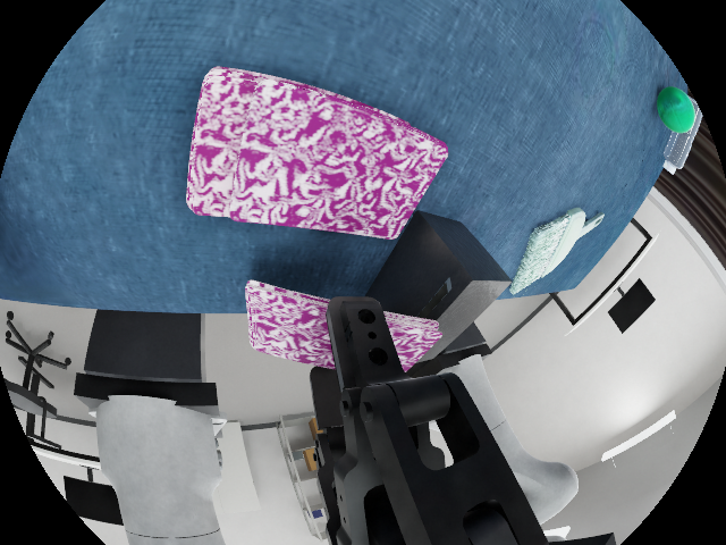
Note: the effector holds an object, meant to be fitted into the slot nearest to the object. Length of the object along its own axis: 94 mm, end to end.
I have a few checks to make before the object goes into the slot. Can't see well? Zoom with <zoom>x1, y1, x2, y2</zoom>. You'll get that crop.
<zoom>190, 235, 500, 545</zoom>
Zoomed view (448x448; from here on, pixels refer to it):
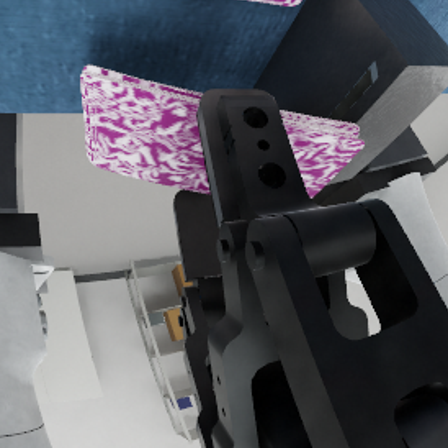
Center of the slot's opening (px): [328, 125]
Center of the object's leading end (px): [332, 176]
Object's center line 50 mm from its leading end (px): [201, 153]
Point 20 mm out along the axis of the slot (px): [287, 129]
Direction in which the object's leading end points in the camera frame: [0.96, 0.23, 0.15]
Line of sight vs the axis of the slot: 47°
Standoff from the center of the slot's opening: 3.3 mm
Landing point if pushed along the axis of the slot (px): [338, 174]
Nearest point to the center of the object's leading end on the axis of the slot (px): [322, 125]
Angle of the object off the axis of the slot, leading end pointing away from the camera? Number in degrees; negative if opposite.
-18
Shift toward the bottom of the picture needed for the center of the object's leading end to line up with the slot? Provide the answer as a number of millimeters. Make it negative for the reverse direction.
-19.8
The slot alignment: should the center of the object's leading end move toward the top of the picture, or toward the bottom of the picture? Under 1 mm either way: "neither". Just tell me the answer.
Up
